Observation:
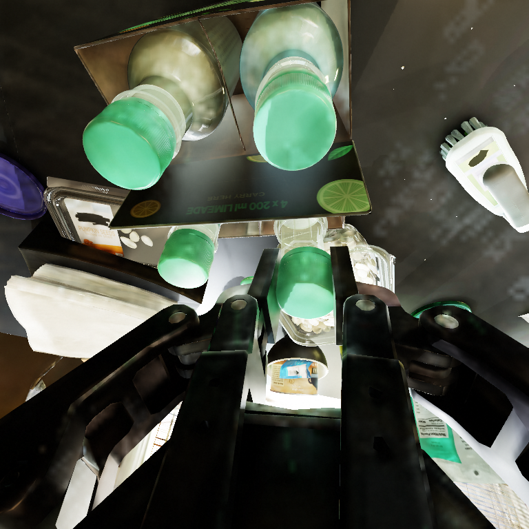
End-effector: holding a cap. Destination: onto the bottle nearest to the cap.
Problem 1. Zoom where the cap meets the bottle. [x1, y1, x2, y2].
[240, 210, 370, 340]
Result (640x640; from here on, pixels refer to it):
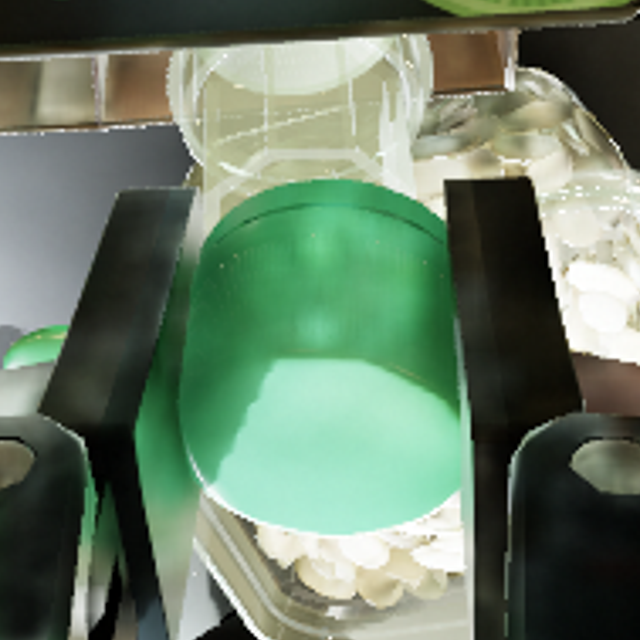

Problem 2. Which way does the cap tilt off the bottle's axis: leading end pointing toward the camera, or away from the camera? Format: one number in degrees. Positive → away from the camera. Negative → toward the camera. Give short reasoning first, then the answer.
If it were straight, the cap would be seen about 49° from end-on
It's seen about 44° from end-on
Its rear end leans 49 - 44 = 5° toward the camera, so its leading end points away from the camera
=> 5

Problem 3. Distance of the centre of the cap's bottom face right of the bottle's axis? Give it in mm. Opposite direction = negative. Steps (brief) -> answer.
Leading end at (331, 281), bottle at (307, 223)
Gap along the axis ≈ 5.0 mm
Pushed straight on, it lands at (328, 241)
Its miss has a component of 19.6 px right
Scale that way ≈ 10.95 px/mm
Offset = 19.6 / 10.95 = 1.8 mm
=> 1.8

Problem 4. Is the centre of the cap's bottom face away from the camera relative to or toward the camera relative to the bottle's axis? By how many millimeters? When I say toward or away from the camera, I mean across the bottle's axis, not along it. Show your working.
Leading end at (331, 281), bottle at (307, 223)
Gap along the axis ≈ 5.0 mm
Pushed straight on, it lands at (328, 241)
Its miss has a component of 19.7 px away from the camera
Scale that way ≈ 7.47 px/mm
Offset = 19.7 / 7.47 = 2.6 mm
=> Away, 2.6 mm

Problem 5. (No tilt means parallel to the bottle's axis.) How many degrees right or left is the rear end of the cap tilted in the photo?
5° left.

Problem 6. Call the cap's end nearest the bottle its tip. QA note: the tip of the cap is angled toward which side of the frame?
Right
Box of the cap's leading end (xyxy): [197, 176, 471, 373]
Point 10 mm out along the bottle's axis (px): (313, 306)
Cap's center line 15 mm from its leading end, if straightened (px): (342, 417)
